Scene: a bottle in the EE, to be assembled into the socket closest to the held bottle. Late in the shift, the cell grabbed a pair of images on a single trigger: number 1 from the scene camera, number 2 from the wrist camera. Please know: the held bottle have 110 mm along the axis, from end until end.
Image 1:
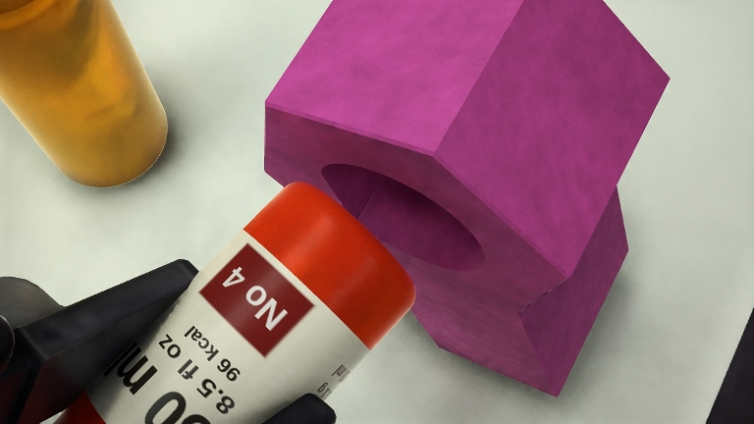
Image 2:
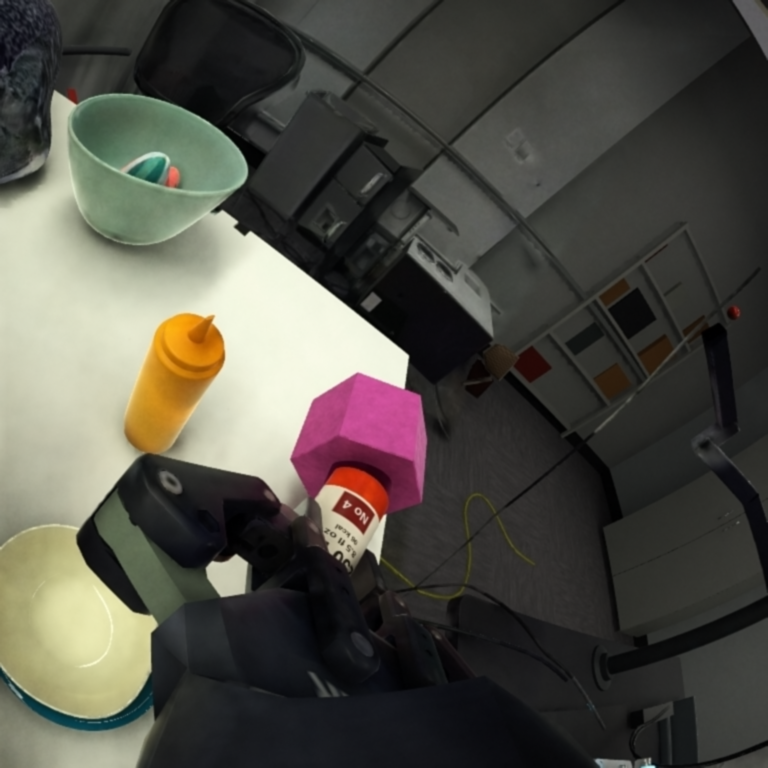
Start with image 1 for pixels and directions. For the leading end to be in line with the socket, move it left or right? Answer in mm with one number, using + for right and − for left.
+5.3

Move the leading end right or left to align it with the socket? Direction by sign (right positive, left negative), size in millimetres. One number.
+5.3

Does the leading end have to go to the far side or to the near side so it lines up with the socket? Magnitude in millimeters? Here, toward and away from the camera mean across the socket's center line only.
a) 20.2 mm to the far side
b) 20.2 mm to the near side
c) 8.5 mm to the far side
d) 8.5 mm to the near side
c

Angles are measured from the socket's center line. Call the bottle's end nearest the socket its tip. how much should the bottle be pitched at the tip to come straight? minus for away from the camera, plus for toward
-9°

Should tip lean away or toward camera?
away
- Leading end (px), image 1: (360, 233)
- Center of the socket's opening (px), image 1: (400, 219)
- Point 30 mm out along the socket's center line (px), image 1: (324, 349)
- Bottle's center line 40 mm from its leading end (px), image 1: (209, 392)
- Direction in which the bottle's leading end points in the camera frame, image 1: [0.68, -0.72, 0.15]
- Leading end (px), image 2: (359, 488)
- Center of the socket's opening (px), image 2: (356, 483)
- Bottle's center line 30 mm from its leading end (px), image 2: (330, 535)
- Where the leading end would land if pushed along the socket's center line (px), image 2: (362, 473)
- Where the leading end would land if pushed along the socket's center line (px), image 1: (384, 193)
